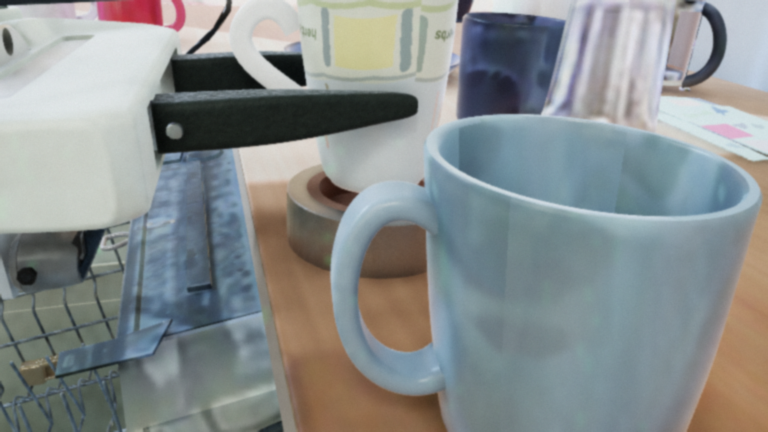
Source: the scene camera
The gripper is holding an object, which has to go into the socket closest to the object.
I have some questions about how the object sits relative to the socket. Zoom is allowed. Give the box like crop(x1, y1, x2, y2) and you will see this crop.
crop(220, 0, 580, 360)
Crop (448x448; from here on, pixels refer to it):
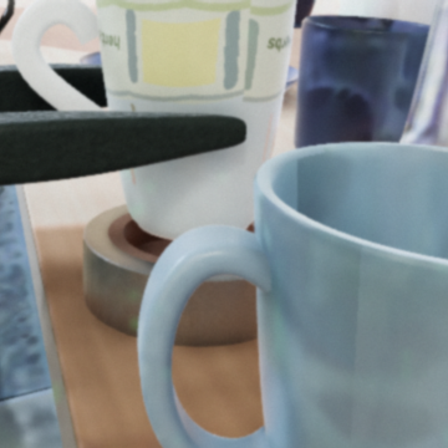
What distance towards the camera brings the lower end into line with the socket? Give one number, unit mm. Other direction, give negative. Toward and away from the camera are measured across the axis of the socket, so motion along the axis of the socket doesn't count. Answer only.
0
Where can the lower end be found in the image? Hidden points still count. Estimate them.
[193, 220]
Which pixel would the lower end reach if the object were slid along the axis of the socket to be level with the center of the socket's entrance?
[192, 233]
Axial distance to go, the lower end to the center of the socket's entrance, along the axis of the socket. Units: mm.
6 mm
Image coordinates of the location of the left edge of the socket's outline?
[123, 229]
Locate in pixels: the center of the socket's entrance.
[193, 233]
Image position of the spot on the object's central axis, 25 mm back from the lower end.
[194, 159]
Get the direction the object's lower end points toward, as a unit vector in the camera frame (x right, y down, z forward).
[-0.02, 0.91, 0.41]
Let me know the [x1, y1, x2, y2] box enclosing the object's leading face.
[134, 200, 251, 242]
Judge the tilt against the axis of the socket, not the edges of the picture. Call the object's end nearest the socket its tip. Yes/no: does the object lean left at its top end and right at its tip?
yes
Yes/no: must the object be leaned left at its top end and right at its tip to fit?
no
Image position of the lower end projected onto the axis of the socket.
[194, 220]
